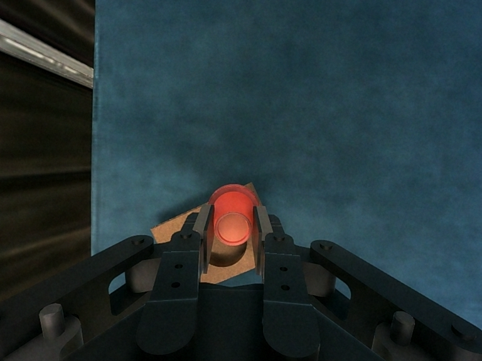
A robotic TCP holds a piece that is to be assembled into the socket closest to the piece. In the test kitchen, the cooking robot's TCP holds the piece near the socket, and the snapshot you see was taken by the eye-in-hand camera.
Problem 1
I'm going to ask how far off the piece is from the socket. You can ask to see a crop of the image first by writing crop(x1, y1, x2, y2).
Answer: crop(130, 120, 310, 300)
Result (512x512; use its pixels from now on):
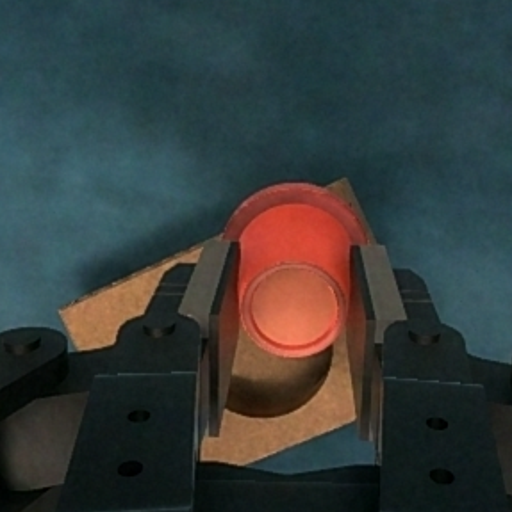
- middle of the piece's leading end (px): (295, 252)
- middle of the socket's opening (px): (258, 345)
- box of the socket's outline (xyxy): [185, 271, 333, 418]
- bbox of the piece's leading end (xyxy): [221, 182, 367, 319]
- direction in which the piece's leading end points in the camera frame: [-0.02, -0.25, 0.97]
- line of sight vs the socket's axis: 20°
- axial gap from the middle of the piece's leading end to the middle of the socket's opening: 6 mm
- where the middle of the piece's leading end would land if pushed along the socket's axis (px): (299, 248)
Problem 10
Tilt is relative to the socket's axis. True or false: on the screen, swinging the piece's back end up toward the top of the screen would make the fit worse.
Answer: False
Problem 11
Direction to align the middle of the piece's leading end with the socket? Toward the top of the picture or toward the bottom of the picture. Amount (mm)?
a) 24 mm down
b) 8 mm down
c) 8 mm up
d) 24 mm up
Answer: a
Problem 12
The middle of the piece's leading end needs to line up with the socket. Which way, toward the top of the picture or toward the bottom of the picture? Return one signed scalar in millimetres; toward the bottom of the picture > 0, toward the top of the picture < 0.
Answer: 24
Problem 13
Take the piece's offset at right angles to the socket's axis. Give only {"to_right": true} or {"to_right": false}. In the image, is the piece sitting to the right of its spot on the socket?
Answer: {"to_right": true}
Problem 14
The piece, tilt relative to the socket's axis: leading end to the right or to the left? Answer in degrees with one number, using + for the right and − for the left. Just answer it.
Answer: -8
